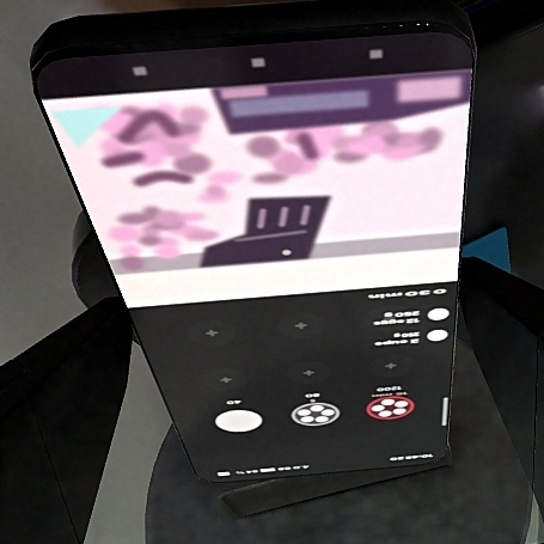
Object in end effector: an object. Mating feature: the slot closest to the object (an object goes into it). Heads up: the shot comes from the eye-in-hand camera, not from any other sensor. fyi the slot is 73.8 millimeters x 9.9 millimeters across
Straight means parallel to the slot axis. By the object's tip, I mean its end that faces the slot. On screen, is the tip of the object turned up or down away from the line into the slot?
down
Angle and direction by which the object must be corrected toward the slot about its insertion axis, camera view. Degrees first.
5.1° counterclockwise
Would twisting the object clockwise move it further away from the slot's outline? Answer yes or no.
Yes
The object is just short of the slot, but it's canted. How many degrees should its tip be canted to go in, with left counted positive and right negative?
-10.0°
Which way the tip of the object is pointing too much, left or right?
It points too much to the left.
